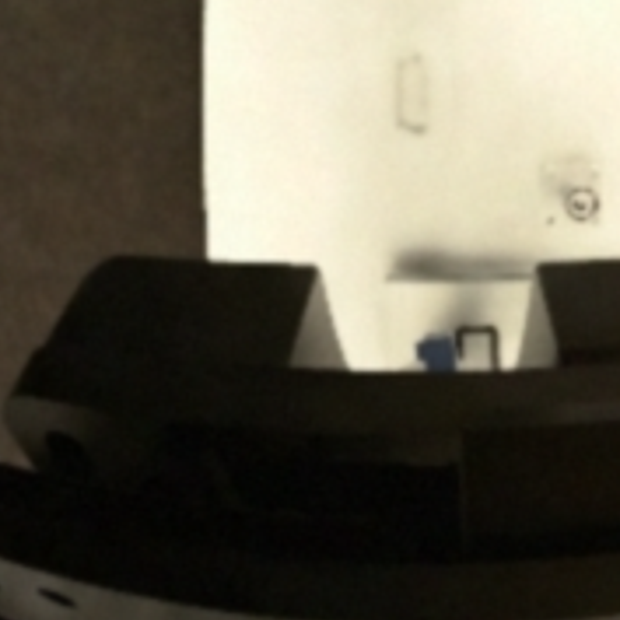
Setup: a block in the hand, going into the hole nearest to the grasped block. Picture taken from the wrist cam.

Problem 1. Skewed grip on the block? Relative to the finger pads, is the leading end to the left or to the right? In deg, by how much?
Unclear from this view: somewhere between 31 deg left and 19 deg right. I'd look again from closer, or from another side.
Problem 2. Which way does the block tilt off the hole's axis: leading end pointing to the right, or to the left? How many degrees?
Hard to tell from this view: probably between 22 deg left and 11 deg right. I'd look again from closer, or from another side.
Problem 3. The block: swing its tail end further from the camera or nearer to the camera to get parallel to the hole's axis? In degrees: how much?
Hard to tell from this view: somewhere between 11 deg nearer and 22 deg further. A closer look or another angle would help.
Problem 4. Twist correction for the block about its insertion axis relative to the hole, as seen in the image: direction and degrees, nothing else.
clockwise 9°
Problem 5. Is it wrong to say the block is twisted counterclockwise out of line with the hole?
No
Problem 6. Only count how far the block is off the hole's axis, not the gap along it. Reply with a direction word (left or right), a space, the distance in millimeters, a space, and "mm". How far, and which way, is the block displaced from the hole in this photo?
left 9.3 mm
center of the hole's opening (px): [477, 366]
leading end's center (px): [441, 364]
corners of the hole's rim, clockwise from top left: [462, 333], [491, 333], [491, 398], [463, 398]
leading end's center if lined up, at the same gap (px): [477, 372]
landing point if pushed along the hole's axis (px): [442, 359]
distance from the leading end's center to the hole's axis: 9.6 mm
